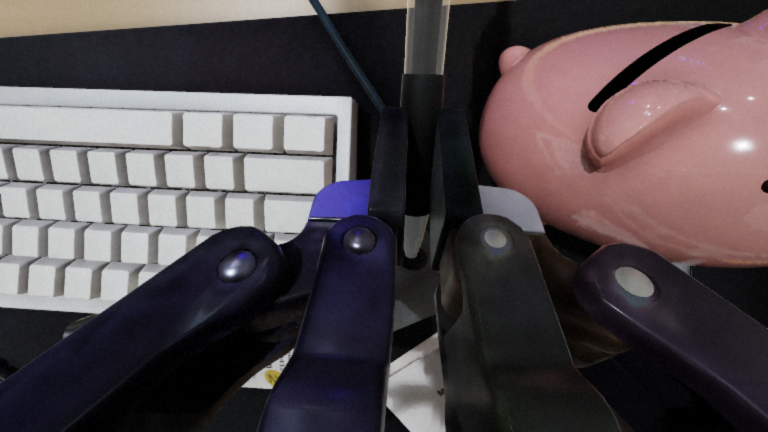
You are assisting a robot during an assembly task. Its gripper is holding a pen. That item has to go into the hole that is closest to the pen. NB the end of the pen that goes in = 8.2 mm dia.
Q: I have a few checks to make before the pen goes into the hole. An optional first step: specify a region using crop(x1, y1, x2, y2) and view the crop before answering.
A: crop(330, 170, 470, 310)
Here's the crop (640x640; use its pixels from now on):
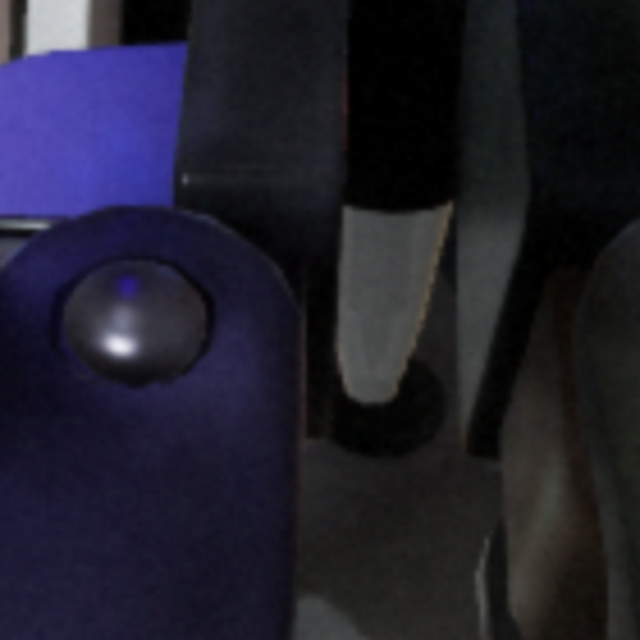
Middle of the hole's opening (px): (377, 399)
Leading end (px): (370, 390)
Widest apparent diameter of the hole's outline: 141 px
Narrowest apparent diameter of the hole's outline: 111 px
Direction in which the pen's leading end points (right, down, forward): [-0.02, 0.90, 0.44]
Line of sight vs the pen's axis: 56°
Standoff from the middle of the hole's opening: 5.5 mm
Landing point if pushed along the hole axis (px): (365, 434)
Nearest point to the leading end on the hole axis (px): (383, 355)
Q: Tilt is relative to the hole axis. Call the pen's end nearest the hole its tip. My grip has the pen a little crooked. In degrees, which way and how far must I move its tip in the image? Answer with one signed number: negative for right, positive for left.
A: 3°
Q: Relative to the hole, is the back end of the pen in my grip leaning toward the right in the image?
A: No
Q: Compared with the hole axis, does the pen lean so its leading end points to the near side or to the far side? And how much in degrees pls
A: 18° to the near side
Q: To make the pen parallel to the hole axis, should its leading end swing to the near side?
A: No
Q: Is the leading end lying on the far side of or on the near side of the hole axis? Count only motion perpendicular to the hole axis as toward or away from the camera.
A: Near side
